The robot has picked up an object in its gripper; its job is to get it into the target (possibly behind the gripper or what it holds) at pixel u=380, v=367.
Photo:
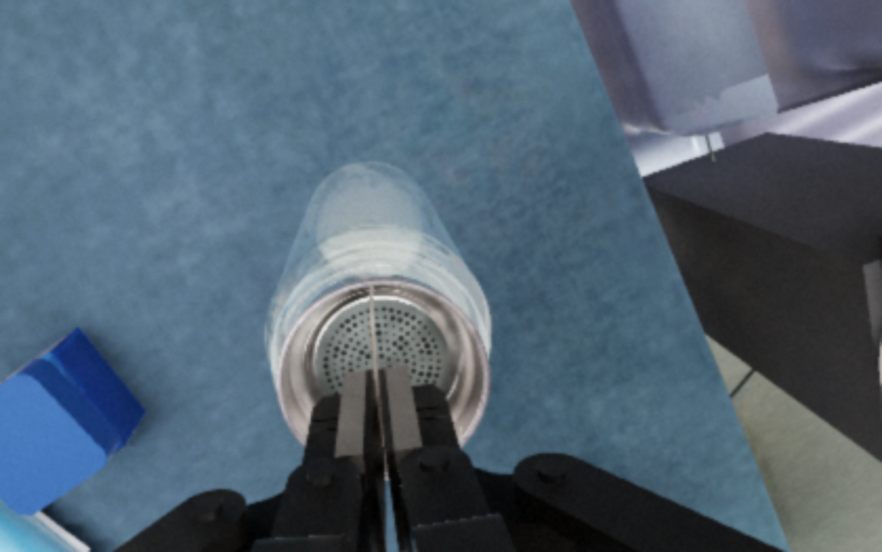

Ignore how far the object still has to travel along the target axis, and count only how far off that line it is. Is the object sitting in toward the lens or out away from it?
in

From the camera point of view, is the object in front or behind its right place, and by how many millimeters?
In front, 3.0 mm

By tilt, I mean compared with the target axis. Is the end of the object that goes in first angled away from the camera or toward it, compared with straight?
away

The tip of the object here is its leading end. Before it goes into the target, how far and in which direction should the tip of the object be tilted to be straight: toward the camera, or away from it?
5° toward the camera

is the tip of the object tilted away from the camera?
yes
